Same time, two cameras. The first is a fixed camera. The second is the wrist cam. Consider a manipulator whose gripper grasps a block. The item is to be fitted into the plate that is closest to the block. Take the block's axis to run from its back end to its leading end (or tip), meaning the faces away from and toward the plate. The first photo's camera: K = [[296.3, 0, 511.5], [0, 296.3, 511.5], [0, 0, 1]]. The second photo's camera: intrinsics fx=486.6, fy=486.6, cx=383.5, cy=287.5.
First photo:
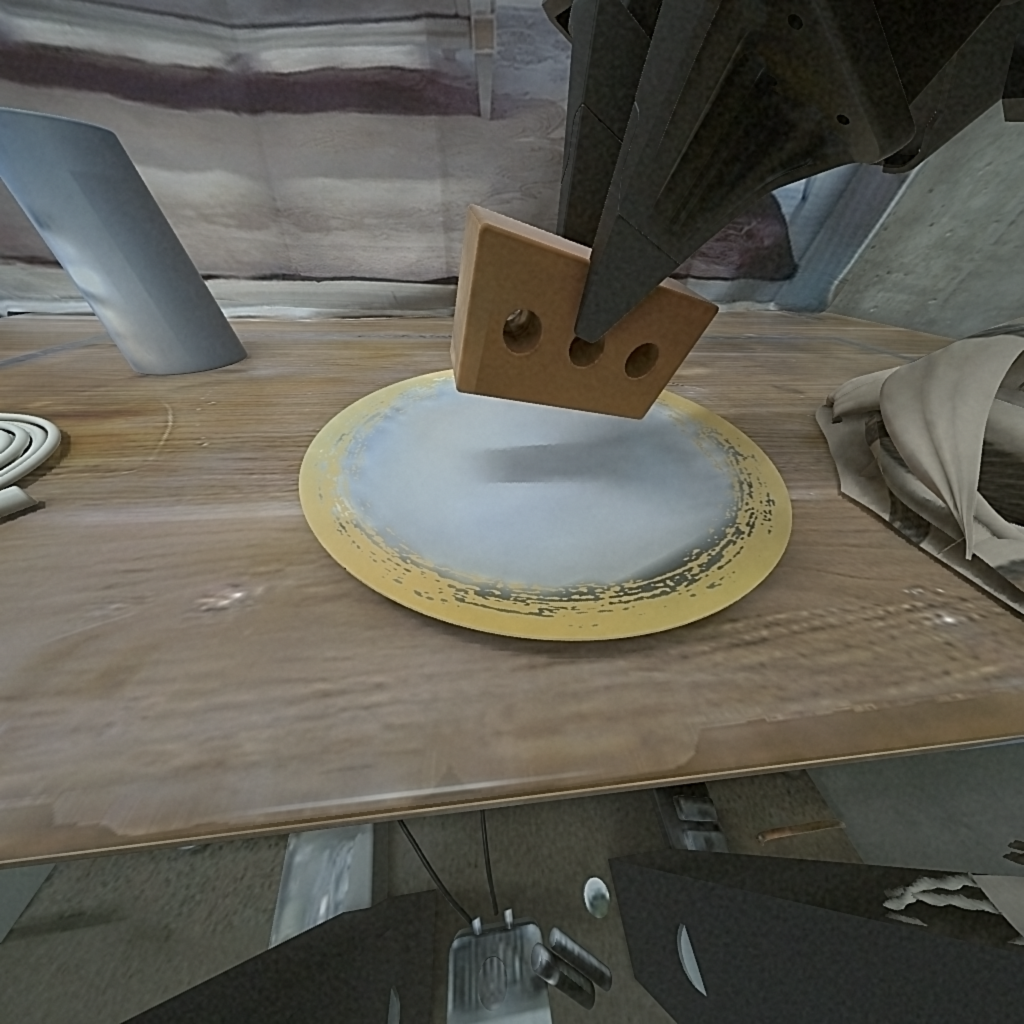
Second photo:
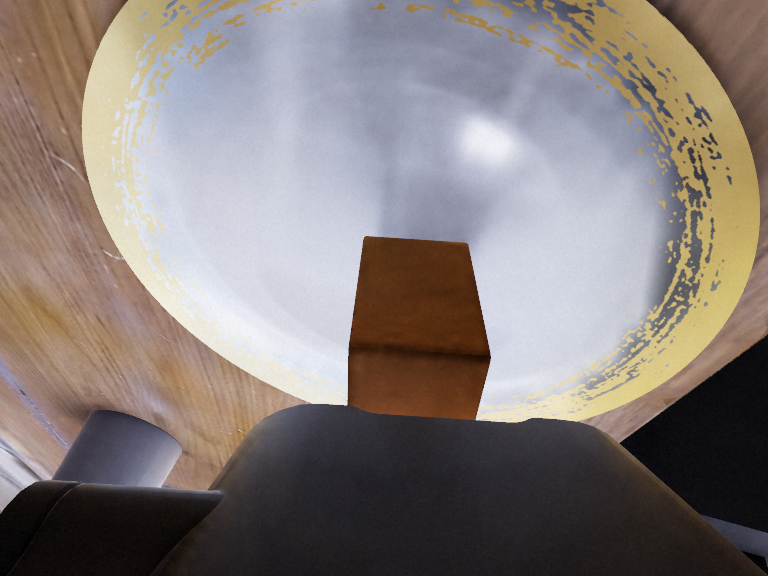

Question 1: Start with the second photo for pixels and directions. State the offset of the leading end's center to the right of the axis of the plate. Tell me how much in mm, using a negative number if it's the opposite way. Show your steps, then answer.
Leading end at [403, 349], plate at [385, 285]
Gap along the axis ≈ 29.9 mm
Pushed straight in, it lands at [417, 292]
Its miss has a component of 32.3 px to the right
Scale that way ≈ 2.37 px/mm
Offset = 32.3 / 2.37 = 13.6 mm
Answer: 13.6

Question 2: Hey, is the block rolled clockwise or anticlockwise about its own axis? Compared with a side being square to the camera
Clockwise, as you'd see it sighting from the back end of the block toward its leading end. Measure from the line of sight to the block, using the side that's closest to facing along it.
Clockwise

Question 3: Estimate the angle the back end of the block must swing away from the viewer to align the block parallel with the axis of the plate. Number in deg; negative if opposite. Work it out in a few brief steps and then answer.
If it were straight, the block would be seen about 56° from end-on
It's seen about 43° from end-on
Its back end leans 56 - 43 = 13° toward the viewer, so its leading end points away from the viewer
Answer: 13
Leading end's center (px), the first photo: [550, 389]
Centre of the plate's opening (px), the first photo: [539, 430]
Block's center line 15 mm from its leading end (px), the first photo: [562, 360]
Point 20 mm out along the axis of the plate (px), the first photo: [542, 398]
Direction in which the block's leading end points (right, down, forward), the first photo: [-0.28, 0.62, 0.73]
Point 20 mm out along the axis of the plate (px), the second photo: [375, 321]
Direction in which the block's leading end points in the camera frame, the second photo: [0.04, -0.59, 0.81]
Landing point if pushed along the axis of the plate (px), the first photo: [544, 441]

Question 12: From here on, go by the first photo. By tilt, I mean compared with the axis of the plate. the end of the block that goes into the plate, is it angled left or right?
left

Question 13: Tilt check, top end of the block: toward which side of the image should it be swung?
Left

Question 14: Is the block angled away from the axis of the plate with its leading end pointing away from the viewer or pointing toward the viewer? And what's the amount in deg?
5 degrees away

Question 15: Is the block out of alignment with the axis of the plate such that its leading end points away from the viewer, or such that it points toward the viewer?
Away
